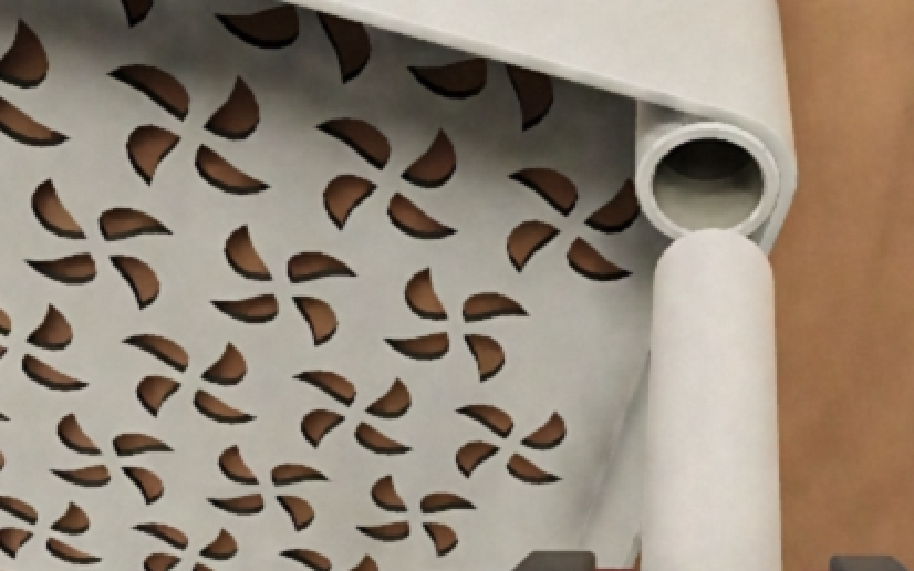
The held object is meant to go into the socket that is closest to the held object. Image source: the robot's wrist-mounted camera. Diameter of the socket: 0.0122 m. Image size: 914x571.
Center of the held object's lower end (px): [713, 282]
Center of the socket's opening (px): [707, 189]
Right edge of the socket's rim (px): [763, 188]
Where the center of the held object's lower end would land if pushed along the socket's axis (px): [710, 144]

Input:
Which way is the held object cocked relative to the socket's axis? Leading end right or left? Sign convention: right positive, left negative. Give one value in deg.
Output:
1

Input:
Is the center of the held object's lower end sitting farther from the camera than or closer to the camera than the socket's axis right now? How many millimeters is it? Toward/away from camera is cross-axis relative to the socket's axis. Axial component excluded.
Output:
5.7 mm closer

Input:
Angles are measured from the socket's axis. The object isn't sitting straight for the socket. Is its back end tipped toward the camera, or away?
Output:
Toward

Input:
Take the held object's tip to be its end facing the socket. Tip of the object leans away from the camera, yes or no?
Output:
Yes
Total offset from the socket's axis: 5.8 mm
